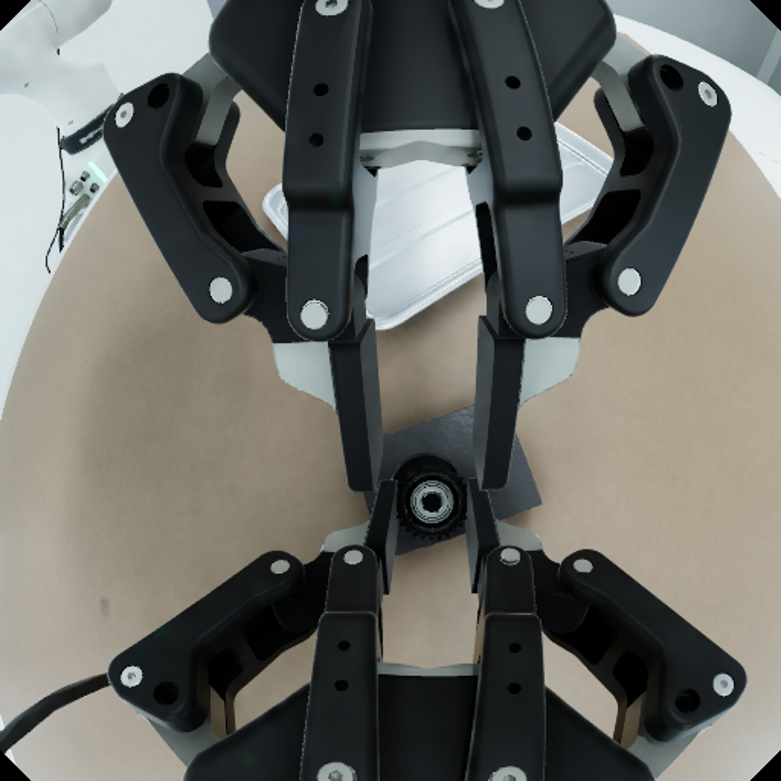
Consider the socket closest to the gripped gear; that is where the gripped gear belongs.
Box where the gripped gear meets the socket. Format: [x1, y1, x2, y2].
[350, 430, 530, 610]
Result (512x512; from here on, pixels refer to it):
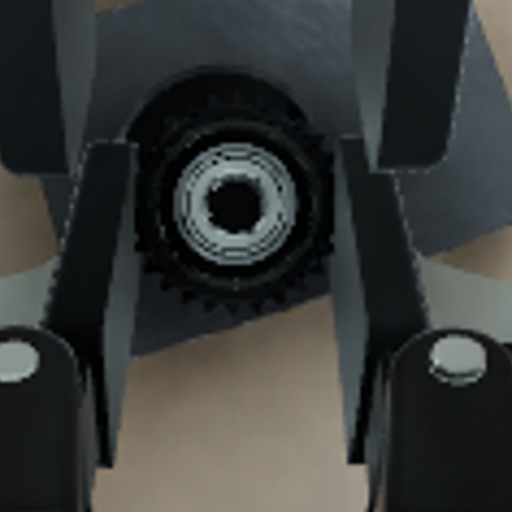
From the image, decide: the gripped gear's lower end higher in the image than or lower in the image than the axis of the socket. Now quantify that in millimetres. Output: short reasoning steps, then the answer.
Lower end at (235, 206), socket at (221, 169)
Gap along the axis ≈ 0.9 mm
Pushed straight in, it lands at (235, 207)
Its miss has a component of 38.1 px toward the bottom of the picture
Scale that way ≈ 7.14 px/mm
Offset = 38.1 / 7.14 = 5.3 mm
Final answer: lower, 5.3 mm
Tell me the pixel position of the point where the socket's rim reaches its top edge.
(219, 63)
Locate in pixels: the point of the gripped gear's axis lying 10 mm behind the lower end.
(235, 204)
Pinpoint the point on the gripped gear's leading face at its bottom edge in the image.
(236, 309)
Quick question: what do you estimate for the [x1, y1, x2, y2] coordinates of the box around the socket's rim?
[114, 64, 328, 275]
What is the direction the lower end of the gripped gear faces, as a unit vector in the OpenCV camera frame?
[0.11, 0.33, 0.94]
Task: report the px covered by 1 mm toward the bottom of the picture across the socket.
7.1
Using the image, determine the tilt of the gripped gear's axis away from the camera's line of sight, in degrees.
2°
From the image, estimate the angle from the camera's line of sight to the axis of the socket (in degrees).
4°
